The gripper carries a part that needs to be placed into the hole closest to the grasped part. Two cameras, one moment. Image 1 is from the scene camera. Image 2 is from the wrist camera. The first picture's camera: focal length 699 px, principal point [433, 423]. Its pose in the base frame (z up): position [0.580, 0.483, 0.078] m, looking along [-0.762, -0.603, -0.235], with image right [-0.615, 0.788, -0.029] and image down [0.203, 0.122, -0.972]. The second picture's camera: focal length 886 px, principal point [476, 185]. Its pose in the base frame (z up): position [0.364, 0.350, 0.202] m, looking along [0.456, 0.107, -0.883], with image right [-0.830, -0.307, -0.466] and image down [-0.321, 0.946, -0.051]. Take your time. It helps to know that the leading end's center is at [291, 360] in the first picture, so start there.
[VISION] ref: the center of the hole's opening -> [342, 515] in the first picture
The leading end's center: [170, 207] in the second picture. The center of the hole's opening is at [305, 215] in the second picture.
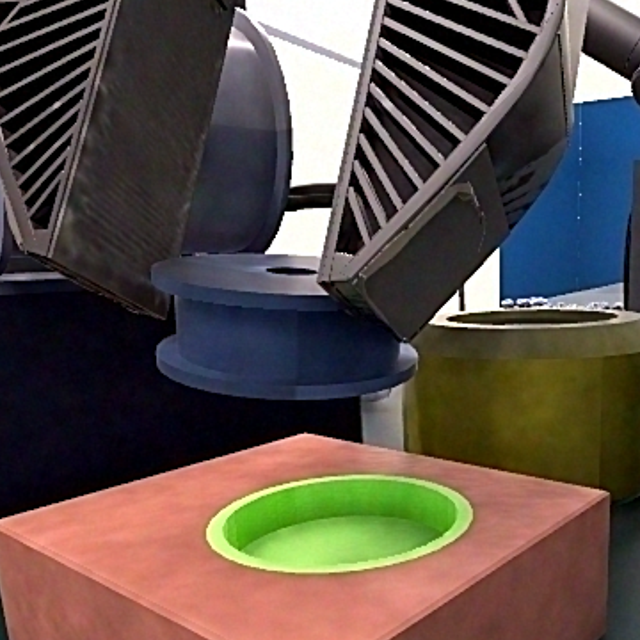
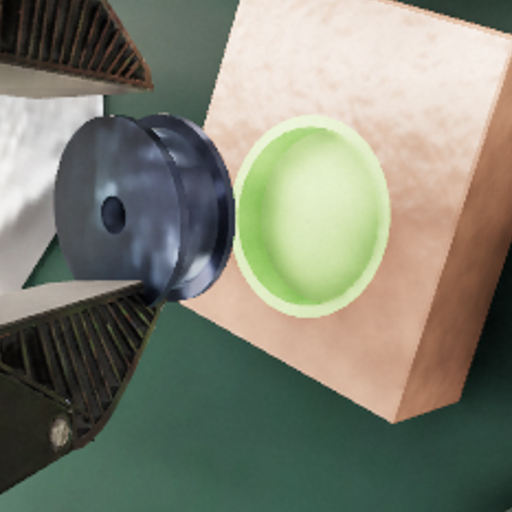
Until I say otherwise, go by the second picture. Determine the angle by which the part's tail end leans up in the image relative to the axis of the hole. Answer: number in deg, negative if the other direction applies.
-8
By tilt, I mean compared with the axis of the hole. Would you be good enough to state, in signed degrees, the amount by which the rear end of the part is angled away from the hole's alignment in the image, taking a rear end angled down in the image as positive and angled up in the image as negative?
+8°
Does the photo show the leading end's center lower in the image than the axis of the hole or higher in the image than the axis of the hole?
higher
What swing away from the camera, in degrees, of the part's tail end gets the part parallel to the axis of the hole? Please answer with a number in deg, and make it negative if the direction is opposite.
-4
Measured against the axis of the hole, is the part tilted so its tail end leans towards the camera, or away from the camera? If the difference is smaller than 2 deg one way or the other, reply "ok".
away
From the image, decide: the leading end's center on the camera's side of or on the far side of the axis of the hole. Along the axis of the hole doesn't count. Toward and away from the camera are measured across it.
far side
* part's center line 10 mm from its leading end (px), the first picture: [292, 298]
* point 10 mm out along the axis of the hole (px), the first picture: [339, 464]
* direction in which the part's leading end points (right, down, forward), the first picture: [-0.07, 0.94, 0.34]
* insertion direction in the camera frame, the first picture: [0.03, 0.97, 0.24]
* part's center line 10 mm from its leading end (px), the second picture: [130, 212]
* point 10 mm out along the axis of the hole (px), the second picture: [278, 214]
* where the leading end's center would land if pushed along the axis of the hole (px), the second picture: [266, 211]
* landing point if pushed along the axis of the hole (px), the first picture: [305, 539]
